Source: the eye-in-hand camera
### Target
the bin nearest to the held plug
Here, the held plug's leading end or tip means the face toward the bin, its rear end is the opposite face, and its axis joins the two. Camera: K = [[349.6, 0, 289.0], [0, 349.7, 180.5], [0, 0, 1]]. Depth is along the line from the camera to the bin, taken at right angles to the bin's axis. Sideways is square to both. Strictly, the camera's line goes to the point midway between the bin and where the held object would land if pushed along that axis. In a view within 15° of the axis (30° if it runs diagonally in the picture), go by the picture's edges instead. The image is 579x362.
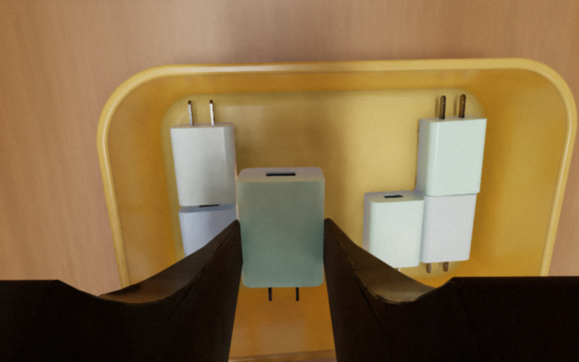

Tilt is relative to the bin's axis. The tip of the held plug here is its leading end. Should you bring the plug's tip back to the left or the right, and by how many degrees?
The left, 5°
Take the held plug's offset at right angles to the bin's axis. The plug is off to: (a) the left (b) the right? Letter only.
a
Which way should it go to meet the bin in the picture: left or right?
Right
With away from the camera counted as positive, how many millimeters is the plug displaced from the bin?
-23.4 mm
